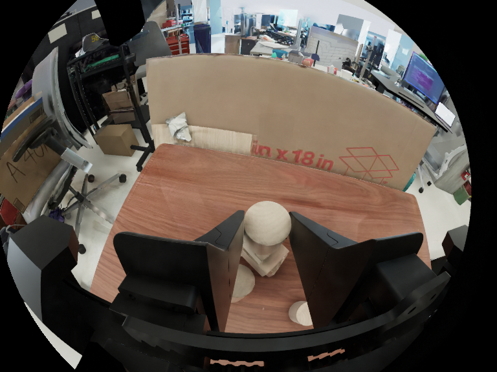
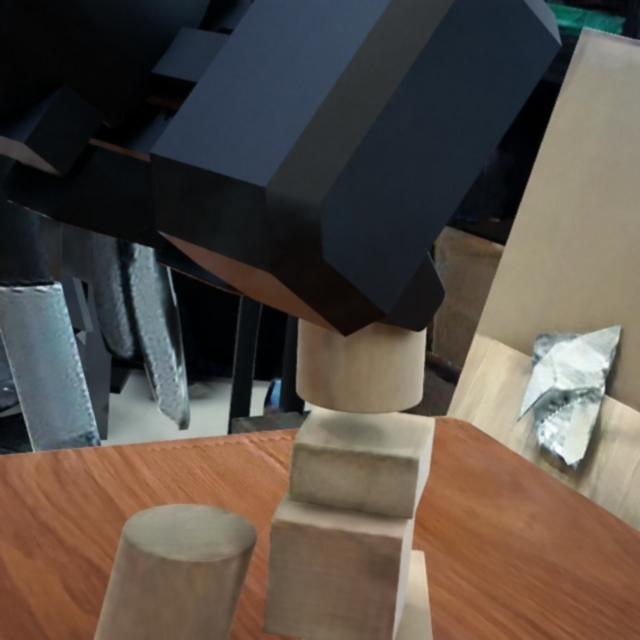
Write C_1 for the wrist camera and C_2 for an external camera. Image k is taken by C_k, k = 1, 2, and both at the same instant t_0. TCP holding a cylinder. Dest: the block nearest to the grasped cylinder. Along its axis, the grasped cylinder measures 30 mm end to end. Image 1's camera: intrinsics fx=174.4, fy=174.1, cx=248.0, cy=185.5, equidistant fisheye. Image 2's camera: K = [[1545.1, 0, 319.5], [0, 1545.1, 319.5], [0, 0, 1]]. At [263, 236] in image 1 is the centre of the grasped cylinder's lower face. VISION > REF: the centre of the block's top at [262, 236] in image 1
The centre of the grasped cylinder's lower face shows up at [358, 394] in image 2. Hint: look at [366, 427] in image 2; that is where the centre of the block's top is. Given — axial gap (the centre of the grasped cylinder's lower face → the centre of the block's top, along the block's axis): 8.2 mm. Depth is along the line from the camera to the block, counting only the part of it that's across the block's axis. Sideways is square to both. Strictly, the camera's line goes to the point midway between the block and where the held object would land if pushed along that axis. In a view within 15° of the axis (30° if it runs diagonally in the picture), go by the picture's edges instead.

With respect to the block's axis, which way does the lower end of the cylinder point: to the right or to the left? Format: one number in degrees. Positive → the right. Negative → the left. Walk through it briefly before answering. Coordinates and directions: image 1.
Lower end at [263, 236]
30 mm back along its center line: [268, 221]
If it were straight, that would be at [270, 221]
The difference has a component of 1.4 px to the left
At about 1.67 px/mm, that's 1.4 / 1.67 = 0.8 mm
Its top leans asin(0.8 / 30) = 2° that way, so its lower end points to the right
So: 2
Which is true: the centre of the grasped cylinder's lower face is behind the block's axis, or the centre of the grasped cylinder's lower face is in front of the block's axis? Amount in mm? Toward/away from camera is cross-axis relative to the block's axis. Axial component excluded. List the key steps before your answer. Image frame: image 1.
Image 1: lower end at [263, 236], block at [262, 236]
Image 2: lower end at [358, 394], block at [366, 427]
Let g be the gap along the axis, d the offset away from image 1's camera, and s the offset to the right in image 1
s ≈ 0.4 mm
In image 1 it looks 0.3 mm out along the axis: 0.34 g + 0.94 d = 0.3
In image 2 it looks 7.4 mm out along the axis: 0.94 g + 0.09 d - 0.32 s = 7.4
Solving: g = 8.3 mm, d = -2.7 mm
So: In front, 2.7 mm
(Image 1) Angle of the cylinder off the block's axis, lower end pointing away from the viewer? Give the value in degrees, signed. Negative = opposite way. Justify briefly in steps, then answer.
If it were straight, the cylinder would be seen about 20° from end-on
It's seen about 18° from end-on
Its top leans 20 - 18 = 2° toward the viewer, so its lower end points away from the viewer
So: 2
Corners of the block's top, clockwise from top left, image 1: [236, 234], [262, 213], [287, 237], [261, 262]
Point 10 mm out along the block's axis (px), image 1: [264, 232]
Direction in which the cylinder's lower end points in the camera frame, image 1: [-0.03, 0.55, 0.83]
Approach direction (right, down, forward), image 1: [-0.07, 0.57, 0.82]
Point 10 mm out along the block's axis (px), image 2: [370, 386]
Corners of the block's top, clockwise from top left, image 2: [316, 399], [436, 417], [420, 458], [291, 439]
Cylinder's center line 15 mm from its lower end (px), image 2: [362, 331]
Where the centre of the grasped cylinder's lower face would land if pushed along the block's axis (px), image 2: [355, 428]
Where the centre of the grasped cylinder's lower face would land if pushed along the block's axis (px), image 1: [261, 239]
